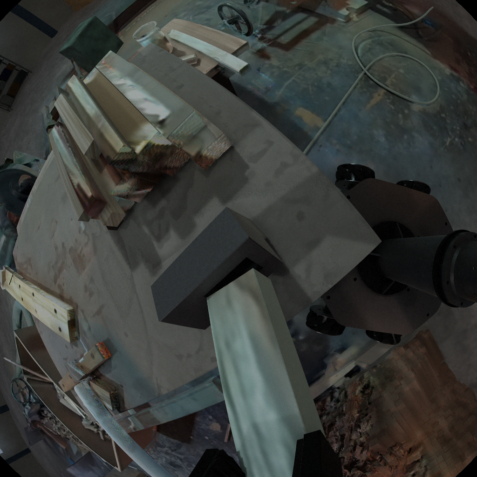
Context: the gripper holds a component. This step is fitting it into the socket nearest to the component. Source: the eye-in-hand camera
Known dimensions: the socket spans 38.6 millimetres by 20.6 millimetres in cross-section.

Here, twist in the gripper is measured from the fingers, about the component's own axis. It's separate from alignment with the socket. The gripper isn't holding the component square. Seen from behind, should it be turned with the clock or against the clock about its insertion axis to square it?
It should be turned with the clock.

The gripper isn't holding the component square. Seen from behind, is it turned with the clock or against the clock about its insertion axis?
It's turned against the clock.

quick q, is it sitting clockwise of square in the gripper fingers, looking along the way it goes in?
no

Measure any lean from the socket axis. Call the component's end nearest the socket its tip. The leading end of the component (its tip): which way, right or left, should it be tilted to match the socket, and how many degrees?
Left, 12°

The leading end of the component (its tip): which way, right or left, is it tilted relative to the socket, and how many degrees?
Right, 12°

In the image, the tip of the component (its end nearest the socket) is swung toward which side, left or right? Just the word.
right
